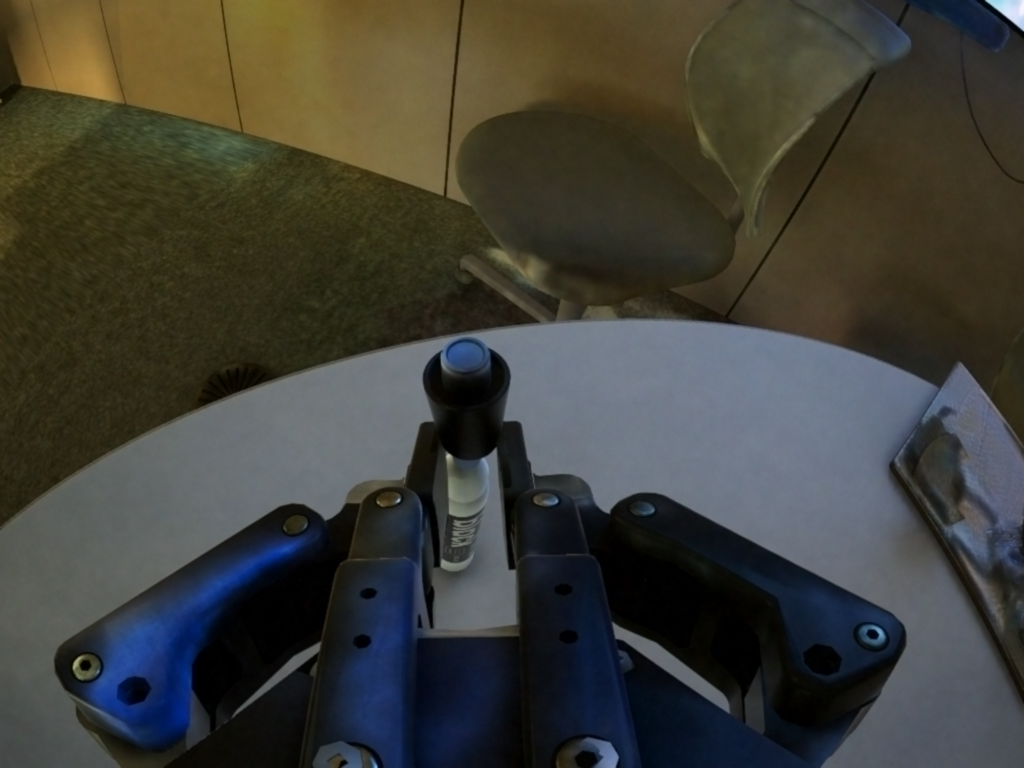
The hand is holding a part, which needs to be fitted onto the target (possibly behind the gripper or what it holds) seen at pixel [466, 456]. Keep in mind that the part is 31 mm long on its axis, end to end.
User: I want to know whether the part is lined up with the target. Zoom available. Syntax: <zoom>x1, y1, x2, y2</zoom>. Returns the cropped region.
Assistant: <zoom>360, 330, 550, 520</zoom>
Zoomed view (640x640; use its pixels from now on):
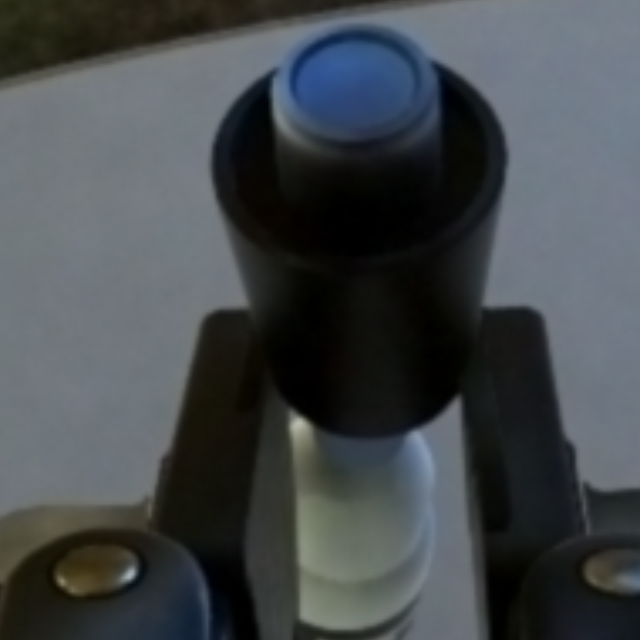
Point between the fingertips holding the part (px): (376,411)
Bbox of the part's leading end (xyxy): [266, 270, 474, 444]
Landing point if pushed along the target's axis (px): (356,447)
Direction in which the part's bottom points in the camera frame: [-0.03, 0.63, 0.78]
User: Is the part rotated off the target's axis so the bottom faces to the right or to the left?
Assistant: Right
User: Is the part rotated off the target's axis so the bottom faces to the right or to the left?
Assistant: Right
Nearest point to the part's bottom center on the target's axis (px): (373,331)
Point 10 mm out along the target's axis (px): (367,372)
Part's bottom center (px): (370,354)
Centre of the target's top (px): (359,425)
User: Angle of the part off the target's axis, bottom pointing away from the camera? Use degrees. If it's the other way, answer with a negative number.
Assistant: -5
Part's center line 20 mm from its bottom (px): (360,187)
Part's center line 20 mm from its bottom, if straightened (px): (391,212)
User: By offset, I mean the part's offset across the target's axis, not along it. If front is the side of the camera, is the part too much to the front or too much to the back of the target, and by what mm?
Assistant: Too much to the front, 2 mm.
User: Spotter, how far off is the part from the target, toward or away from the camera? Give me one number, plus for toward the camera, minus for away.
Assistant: +2 mm
